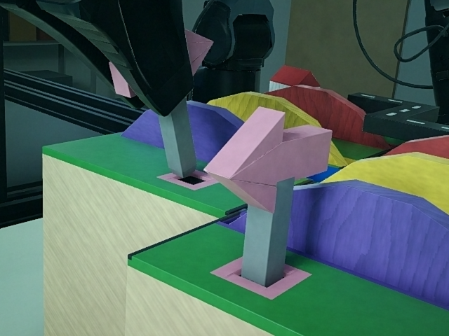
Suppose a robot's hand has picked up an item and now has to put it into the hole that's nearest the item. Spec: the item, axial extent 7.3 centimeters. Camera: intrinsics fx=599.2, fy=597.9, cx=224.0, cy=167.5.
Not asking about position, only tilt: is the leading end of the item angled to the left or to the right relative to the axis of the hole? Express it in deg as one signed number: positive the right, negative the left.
12.1
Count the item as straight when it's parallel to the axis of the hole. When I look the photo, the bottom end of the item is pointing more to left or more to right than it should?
right
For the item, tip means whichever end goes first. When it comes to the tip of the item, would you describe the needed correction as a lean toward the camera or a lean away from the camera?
Toward
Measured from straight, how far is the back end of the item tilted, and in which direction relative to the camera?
13.5°, toward the camera
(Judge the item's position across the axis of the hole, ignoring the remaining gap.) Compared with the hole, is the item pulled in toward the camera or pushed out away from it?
Pushed out
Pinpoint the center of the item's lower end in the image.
(184, 172)
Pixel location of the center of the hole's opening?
(191, 178)
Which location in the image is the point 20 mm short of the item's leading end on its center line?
(177, 135)
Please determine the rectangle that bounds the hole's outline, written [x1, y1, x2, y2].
[173, 172, 210, 184]
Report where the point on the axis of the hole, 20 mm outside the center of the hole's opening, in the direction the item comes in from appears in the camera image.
(194, 137)
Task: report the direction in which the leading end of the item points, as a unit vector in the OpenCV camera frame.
[0.13, 0.85, 0.51]
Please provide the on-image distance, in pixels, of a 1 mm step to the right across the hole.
2.1
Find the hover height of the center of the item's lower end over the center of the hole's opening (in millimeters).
1.7
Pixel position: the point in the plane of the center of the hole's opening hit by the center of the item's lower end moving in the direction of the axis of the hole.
(183, 176)
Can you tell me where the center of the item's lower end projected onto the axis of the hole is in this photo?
(192, 175)
